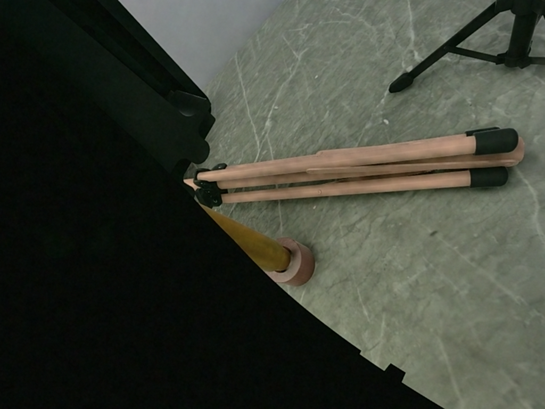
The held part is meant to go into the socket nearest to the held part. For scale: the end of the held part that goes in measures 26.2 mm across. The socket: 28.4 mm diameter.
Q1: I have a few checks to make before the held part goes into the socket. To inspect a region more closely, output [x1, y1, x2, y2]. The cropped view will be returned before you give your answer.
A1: [210, 210, 320, 320]
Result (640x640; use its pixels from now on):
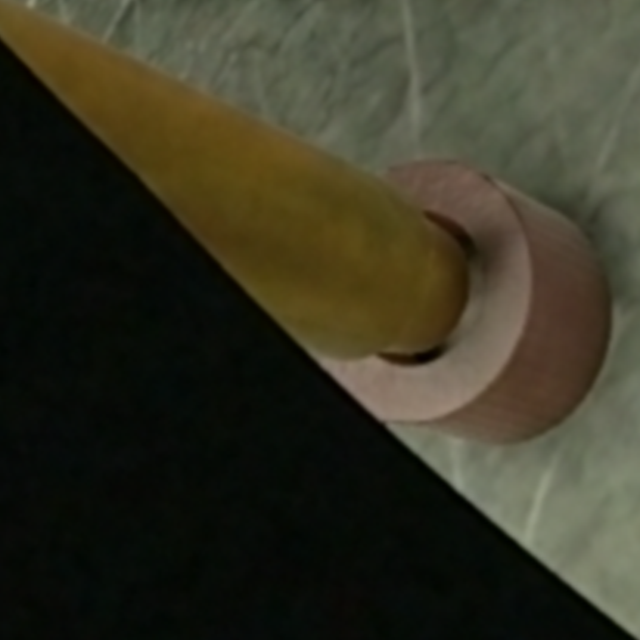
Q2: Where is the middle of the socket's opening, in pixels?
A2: x=413, y=287
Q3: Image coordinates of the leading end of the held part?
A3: x=414, y=287
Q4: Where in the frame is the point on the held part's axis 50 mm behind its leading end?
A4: x=254, y=232
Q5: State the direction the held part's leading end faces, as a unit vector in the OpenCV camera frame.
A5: [0.51, 0.34, 0.79]
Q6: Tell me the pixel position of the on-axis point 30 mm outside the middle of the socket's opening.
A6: x=319, y=251
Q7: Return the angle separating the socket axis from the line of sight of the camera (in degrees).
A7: 33 degrees
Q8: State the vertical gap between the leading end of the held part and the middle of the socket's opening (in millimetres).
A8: 2.5 mm
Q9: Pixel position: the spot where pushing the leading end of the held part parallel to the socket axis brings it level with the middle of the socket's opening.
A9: x=421, y=290
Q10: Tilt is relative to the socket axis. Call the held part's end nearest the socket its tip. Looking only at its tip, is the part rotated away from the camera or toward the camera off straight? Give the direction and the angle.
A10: Away from the camera, 3°
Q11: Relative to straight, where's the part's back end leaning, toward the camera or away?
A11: It's leaning toward the camera.
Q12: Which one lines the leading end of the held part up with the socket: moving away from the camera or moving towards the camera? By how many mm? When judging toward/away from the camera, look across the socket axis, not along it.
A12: Away, 1.7 mm
